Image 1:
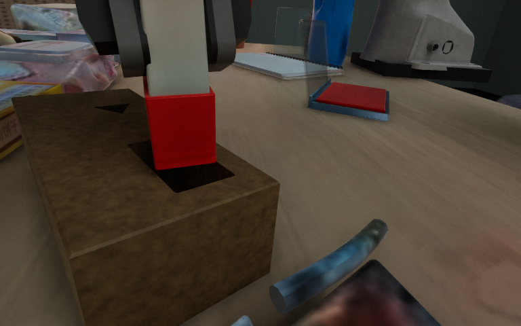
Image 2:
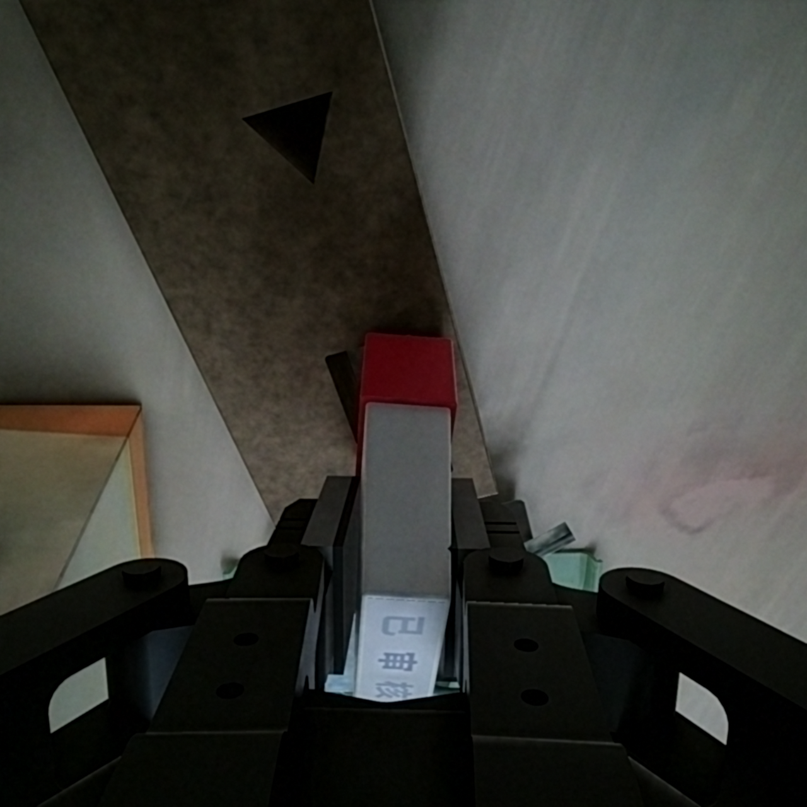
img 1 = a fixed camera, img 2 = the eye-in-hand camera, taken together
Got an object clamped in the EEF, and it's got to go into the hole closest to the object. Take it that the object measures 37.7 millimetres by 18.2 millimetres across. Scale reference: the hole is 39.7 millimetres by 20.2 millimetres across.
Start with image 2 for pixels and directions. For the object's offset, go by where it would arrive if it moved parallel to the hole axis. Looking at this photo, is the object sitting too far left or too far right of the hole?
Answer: It's sitting too far right.

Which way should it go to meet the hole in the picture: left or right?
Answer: Left

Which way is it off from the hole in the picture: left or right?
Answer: Right

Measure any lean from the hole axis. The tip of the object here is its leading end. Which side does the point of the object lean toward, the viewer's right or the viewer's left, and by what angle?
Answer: The viewer's right, 4°

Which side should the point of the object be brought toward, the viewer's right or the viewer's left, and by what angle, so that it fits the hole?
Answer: The viewer's left, 4°

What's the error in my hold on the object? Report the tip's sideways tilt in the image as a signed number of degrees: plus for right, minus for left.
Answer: 4°

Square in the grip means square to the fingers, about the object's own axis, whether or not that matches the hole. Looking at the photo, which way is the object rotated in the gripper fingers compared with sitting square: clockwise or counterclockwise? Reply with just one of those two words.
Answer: clockwise

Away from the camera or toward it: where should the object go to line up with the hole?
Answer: Away from it

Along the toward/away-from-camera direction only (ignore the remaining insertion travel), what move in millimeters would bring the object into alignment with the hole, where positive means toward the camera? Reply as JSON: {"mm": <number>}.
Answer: {"mm": -6}

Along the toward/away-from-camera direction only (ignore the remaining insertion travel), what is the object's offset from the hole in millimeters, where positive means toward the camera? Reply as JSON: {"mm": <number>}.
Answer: {"mm": 6}

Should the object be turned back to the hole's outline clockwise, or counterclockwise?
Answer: counterclockwise

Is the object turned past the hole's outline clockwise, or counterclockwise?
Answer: clockwise

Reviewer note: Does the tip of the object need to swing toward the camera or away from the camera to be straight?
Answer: The tip needs to swing 5° away from the camera.
